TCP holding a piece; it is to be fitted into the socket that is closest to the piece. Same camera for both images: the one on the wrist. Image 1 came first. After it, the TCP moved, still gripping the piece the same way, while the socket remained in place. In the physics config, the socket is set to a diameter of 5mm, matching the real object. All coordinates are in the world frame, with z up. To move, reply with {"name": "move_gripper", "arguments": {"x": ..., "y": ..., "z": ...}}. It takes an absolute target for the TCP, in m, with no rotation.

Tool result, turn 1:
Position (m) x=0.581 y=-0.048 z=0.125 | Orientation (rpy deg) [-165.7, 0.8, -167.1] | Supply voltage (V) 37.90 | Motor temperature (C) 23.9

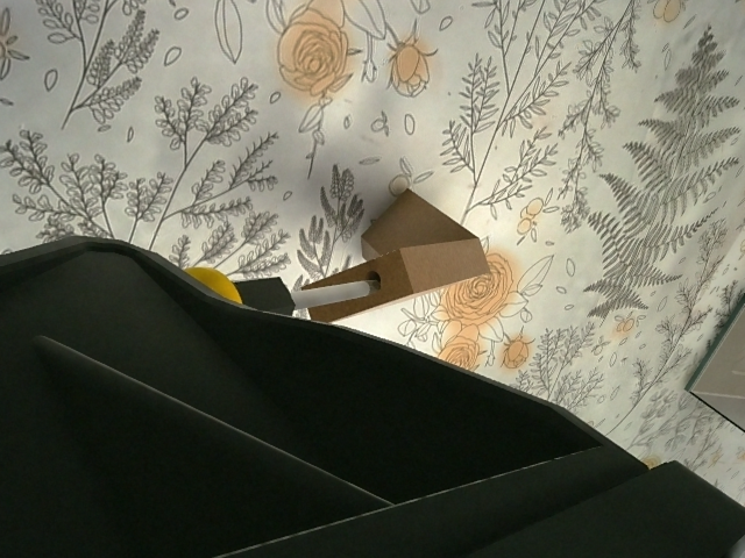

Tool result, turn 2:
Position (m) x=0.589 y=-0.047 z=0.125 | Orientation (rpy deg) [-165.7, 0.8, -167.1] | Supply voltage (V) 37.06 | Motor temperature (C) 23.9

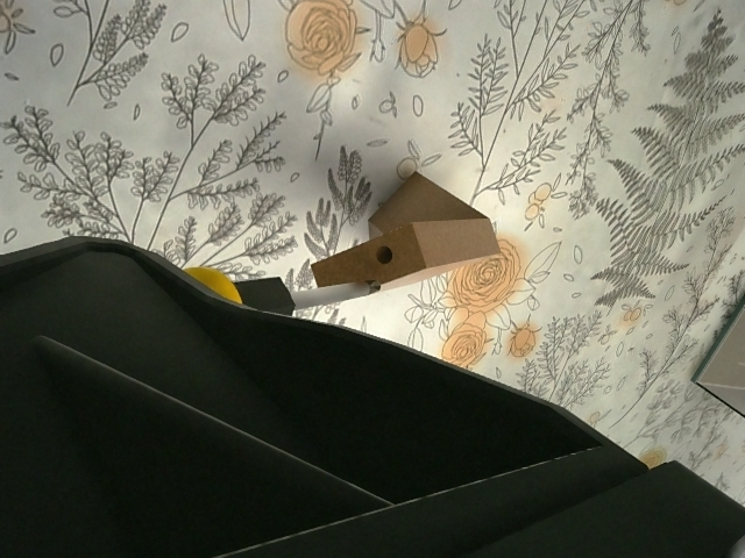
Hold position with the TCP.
{"name": "move_gripper", "arguments": {"x": 0.589, "y": -0.047, "z": 0.125}}

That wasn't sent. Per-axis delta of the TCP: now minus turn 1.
x=0.008 y=0.001 z=0.000
